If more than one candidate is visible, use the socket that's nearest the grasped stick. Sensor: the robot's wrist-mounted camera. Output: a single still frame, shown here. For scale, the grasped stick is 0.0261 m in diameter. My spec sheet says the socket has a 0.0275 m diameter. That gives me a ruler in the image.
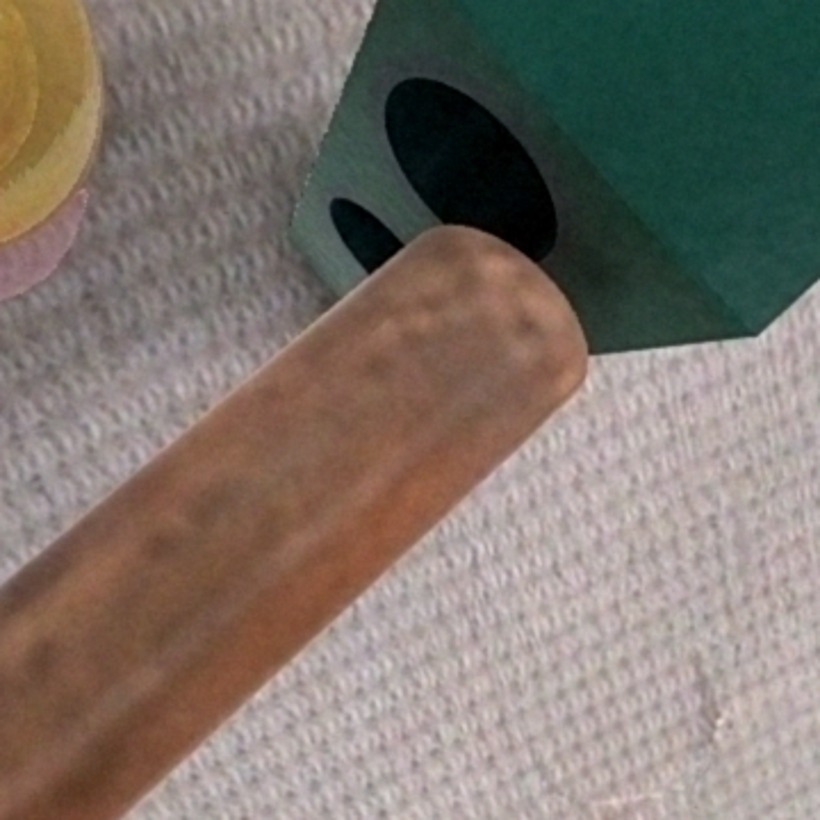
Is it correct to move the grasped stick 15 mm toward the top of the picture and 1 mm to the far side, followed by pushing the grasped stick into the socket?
Not yet. Swing the grasped stick's rear end 2° toward the bottom of the picture and 10° to the far side, pivoting on its leading end. Then make that move, and guide it straight in.
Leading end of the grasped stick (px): (493, 315)
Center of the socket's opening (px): (464, 178)
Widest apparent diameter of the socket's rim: 229 px
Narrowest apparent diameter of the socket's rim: 112 px
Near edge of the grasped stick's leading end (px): (554, 276)
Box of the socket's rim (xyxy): [384, 77, 557, 264]
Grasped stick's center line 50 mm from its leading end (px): (171, 599)
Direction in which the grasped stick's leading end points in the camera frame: [0.75, -0.64, 0.16]
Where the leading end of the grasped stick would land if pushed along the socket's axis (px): (552, 261)
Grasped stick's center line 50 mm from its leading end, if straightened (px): (187, 599)
